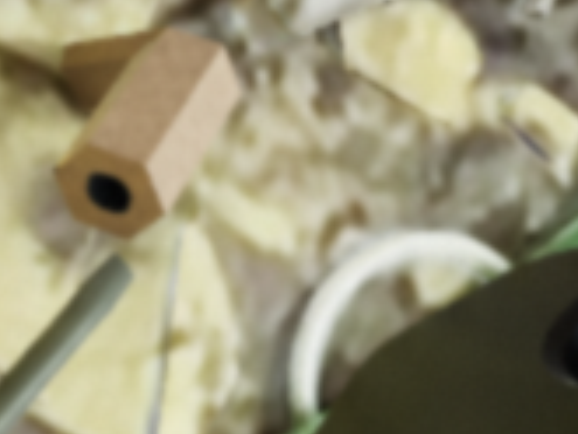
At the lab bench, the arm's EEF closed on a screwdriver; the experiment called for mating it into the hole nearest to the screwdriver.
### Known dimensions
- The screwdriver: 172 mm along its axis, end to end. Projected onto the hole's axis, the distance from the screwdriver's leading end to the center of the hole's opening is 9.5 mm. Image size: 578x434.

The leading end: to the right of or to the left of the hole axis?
right

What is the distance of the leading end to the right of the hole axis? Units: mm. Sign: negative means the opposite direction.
7

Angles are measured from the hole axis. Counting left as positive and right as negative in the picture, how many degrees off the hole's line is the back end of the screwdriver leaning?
6°
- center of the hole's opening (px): (108, 193)
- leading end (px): (124, 264)
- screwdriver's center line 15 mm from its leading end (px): (69, 328)
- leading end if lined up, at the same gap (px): (80, 235)
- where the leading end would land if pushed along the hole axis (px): (151, 221)
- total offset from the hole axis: 7 mm
